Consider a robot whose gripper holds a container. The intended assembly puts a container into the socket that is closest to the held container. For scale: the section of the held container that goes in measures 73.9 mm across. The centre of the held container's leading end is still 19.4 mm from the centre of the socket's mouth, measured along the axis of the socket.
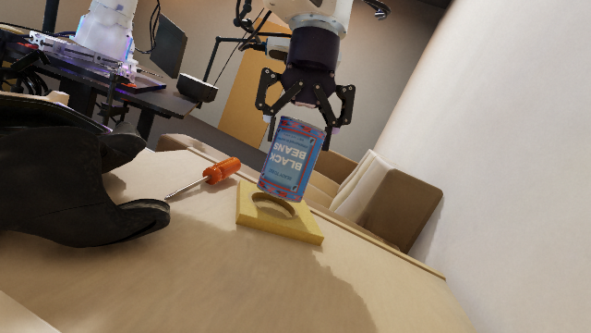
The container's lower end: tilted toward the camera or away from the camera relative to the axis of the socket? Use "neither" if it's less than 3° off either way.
toward

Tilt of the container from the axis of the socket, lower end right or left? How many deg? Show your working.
Lower end at [278, 193]
50 mm back along its center line: [289, 163]
If it were straight, that would be at [291, 165]
The difference has a component of 2.1 px left
At about 0.65 px/mm, that's 2.1 / 0.65 = 3.2 mm
Its top leans asin(3.2 / 50) = 4° that way, so its lower end points right
=> right, 4°

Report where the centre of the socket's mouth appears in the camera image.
[273, 204]

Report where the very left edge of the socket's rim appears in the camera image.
[252, 194]

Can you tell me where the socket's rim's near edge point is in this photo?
[269, 213]

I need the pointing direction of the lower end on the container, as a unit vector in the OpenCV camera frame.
[-0.35, 0.94, 0.05]

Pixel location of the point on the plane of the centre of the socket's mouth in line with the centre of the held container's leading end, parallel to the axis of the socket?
[274, 204]

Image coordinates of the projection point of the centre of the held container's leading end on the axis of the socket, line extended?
[278, 193]
